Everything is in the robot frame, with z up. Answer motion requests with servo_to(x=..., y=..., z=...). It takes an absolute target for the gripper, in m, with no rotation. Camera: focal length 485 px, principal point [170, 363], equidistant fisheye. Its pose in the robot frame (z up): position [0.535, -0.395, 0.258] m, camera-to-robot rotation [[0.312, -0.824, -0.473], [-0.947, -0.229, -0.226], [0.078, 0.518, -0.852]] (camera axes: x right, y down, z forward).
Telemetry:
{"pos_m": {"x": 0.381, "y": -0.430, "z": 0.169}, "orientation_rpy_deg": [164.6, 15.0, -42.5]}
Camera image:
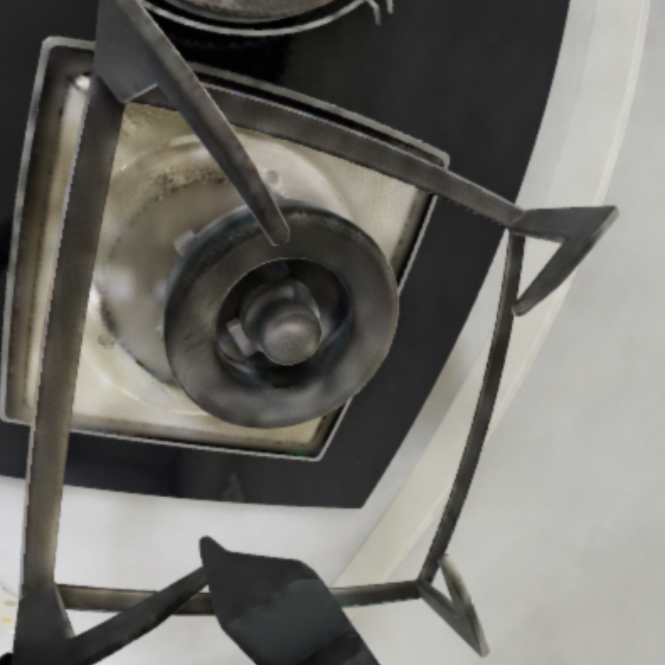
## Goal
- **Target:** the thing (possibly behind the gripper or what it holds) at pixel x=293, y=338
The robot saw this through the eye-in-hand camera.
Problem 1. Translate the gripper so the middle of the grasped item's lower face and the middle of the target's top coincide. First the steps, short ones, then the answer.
Now at {"x": 0.381, "y": -0.430, "z": 0.169}
Move by {"x": 0.002, "y": -0.003, "z": -0.046}
x: 0.381 + 0.002 = 0.383
y: -0.430 - 0.003 = -0.433
z: 0.169 - 0.046 = 0.123
Answer: servo_to(x=0.383, y=-0.433, z=0.123)

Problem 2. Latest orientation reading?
[164.6, 15.0, -42.5]

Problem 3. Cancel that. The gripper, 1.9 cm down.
servo_to(x=0.381, y=-0.430, z=0.150)
